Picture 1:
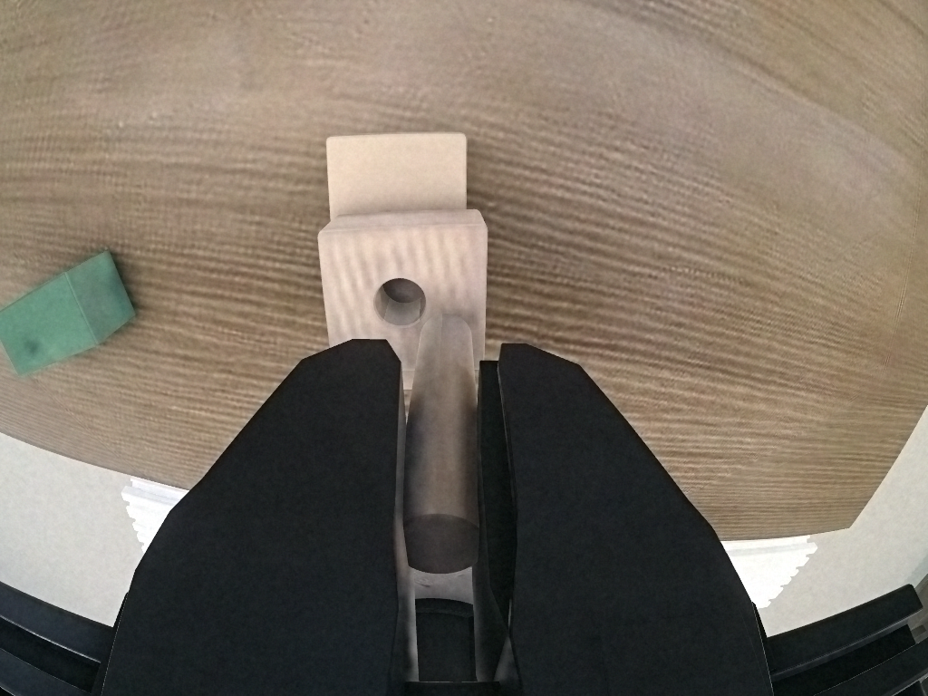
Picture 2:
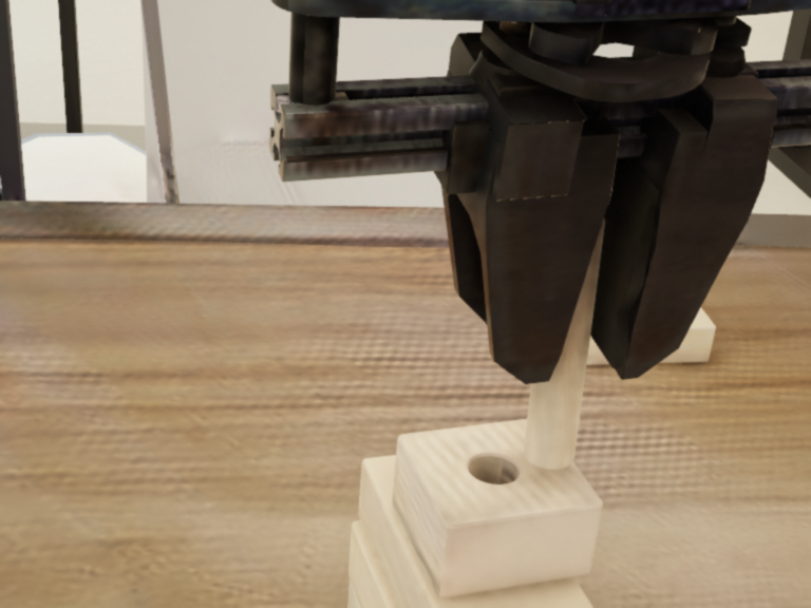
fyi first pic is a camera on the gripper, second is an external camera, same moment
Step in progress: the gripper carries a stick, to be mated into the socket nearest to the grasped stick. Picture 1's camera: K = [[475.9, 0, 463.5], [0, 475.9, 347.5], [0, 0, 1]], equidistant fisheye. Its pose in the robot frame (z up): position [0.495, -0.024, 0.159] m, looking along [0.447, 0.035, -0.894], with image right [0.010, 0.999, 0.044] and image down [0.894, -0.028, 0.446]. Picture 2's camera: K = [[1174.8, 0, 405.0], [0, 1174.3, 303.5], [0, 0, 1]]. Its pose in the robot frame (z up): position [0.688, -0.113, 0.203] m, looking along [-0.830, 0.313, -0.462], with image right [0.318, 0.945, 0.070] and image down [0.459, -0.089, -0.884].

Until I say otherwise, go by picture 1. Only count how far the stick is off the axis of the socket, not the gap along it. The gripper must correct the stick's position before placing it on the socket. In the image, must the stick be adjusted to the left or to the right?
To the left
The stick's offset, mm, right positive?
9 mm
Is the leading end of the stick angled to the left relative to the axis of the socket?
No
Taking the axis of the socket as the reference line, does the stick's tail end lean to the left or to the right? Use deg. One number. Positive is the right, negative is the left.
-2
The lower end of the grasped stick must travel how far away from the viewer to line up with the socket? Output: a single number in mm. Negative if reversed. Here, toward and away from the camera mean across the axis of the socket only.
-4
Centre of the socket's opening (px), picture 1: (400, 304)
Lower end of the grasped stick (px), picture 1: (446, 336)
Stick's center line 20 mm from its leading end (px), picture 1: (443, 395)
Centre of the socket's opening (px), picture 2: (494, 467)
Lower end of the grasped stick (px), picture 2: (548, 455)
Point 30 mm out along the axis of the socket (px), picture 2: (512, 325)
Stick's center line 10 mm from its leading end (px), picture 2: (554, 409)
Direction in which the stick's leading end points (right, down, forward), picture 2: [-0.04, 0.89, 0.46]
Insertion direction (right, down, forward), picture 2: [-0.07, 0.88, 0.46]
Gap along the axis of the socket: 4 mm
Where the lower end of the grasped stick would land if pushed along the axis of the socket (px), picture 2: (545, 475)
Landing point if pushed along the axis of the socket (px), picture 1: (445, 326)
